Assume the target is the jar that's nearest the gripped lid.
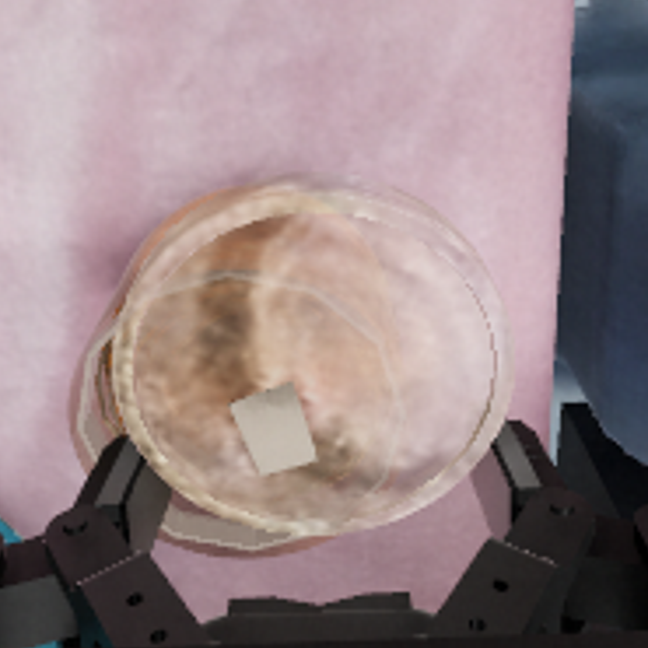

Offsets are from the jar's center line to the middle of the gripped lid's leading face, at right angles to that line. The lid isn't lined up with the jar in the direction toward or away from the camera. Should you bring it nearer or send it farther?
Farther
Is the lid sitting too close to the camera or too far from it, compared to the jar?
Too close
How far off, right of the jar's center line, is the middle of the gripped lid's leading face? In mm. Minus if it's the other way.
16
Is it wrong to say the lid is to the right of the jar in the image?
No
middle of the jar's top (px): [240, 420]
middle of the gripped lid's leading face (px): [313, 350]
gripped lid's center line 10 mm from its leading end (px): [314, 376]
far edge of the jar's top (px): [232, 549]
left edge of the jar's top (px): [77, 408]
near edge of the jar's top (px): [250, 274]
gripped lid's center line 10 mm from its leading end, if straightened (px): [313, 376]
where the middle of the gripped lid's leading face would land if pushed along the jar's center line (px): [313, 342]
